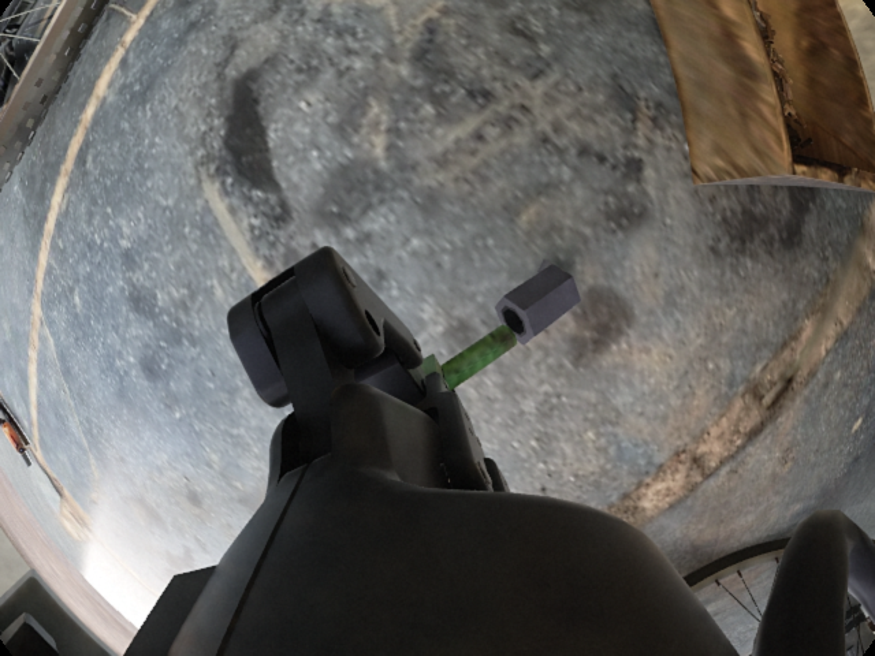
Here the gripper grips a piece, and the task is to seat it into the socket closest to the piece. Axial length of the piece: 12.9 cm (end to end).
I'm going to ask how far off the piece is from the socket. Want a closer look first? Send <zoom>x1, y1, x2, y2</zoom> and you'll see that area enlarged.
<zoom>430, 250, 570, 390</zoom>
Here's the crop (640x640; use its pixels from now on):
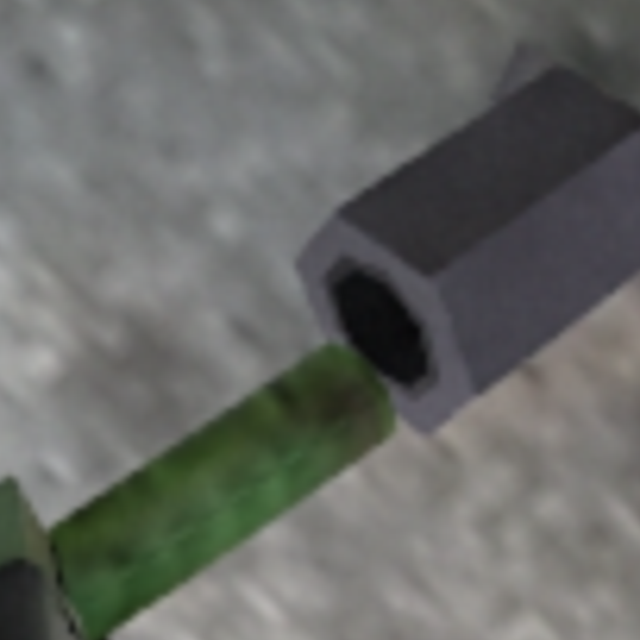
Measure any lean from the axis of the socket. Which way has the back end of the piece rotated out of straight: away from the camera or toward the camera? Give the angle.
Away from the camera, 5°
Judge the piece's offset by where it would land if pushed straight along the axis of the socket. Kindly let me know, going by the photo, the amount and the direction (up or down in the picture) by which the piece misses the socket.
Down, 4.1 mm
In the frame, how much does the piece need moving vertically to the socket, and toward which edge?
4.1 mm, toward the top edge
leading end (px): (365, 386)
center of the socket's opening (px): (380, 328)
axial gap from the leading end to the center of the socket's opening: 5.6 mm
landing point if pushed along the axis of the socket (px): (402, 359)
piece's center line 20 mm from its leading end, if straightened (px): (222, 487)
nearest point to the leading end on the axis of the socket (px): (342, 354)
